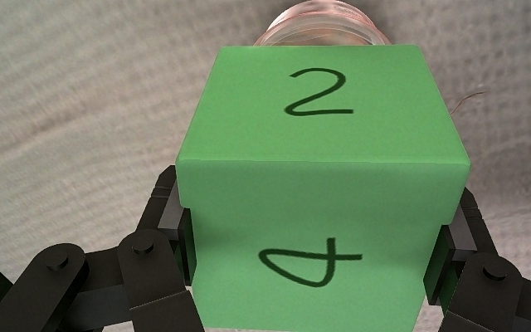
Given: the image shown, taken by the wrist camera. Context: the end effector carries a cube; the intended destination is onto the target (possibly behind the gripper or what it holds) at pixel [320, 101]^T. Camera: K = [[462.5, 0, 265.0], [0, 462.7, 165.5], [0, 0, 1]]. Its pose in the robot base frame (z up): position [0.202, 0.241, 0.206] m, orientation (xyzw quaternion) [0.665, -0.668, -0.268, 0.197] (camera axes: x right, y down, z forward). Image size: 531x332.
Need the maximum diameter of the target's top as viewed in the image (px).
163 px

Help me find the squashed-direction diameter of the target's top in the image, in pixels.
141 px

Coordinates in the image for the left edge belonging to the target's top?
[239, 101]

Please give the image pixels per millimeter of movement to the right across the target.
2.0

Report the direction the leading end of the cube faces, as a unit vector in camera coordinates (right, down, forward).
[0.08, -0.61, 0.79]

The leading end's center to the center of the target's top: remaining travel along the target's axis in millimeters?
46.3 mm

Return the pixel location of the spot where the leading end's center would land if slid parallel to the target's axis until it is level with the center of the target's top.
[312, 75]

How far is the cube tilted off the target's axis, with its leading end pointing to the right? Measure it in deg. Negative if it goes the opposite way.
-1

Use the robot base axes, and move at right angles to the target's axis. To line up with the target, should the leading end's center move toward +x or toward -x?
-x

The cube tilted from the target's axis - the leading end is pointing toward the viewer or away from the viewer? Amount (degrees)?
away, 1°

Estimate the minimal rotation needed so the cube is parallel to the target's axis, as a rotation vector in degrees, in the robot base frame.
[-1, -1, 0]

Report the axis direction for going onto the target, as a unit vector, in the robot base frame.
[0.00, 0.00, -1.00]

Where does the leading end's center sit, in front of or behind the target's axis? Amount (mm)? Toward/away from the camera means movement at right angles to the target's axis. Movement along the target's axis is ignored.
in front, 14.7 mm

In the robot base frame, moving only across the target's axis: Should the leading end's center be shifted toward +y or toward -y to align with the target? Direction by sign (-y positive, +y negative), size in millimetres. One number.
+4.3

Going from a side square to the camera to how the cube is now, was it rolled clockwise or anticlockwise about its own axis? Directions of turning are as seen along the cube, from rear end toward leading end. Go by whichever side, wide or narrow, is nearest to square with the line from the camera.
clockwise
